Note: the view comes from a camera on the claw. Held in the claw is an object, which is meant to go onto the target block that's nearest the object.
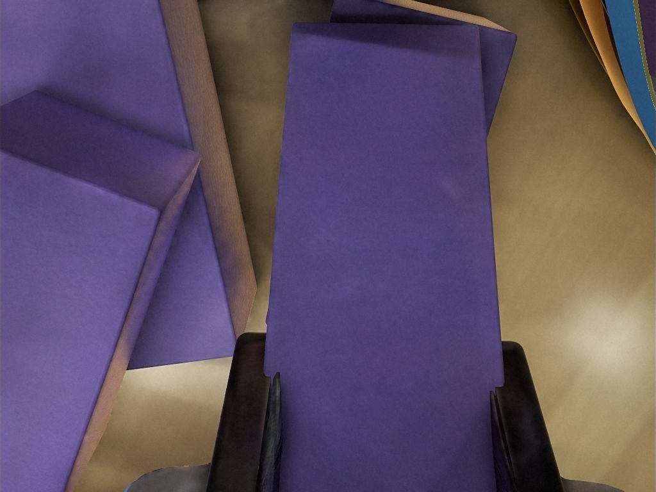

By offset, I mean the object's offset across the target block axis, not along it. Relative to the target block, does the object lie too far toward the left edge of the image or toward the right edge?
It lies too far toward the left edge.

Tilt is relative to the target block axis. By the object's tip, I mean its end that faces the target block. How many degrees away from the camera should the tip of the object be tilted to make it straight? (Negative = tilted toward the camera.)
-5°

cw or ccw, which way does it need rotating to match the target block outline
cw

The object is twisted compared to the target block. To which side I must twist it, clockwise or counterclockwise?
Clockwise

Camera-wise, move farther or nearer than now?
Nearer
